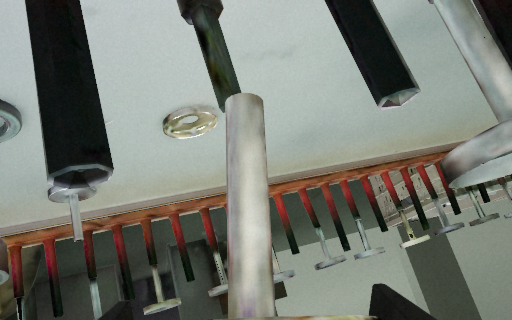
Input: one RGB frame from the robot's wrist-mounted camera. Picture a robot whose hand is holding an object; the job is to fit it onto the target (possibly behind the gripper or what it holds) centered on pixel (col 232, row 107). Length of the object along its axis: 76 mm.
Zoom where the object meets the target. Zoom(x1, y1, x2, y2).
zoom(170, 30, 320, 180)
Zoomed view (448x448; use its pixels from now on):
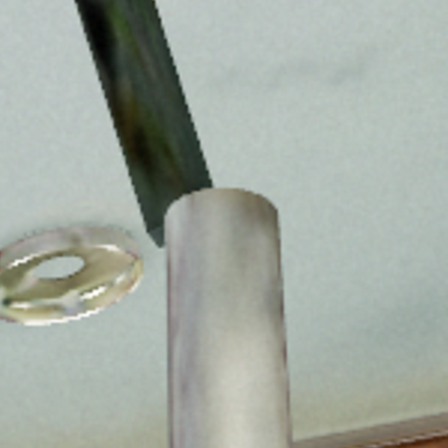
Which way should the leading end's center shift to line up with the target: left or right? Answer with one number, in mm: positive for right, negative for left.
-4.1
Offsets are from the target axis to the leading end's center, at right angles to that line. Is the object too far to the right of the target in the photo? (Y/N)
Y
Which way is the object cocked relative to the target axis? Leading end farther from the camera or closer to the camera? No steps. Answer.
Farther
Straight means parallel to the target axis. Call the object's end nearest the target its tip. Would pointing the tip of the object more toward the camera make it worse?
No
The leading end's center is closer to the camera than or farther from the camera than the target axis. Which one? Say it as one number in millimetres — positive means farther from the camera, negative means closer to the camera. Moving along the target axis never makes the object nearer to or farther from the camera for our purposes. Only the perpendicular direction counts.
-5.7
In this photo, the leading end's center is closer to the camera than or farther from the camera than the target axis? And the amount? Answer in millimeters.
Closer, 5.7 mm
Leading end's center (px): [222, 219]
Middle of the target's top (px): [187, 232]
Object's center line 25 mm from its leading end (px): [229, 432]
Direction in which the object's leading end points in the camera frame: [-0.04, -0.91, 0.41]
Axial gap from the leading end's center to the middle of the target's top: 2.4 mm
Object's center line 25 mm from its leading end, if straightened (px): [283, 431]
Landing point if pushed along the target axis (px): [216, 200]
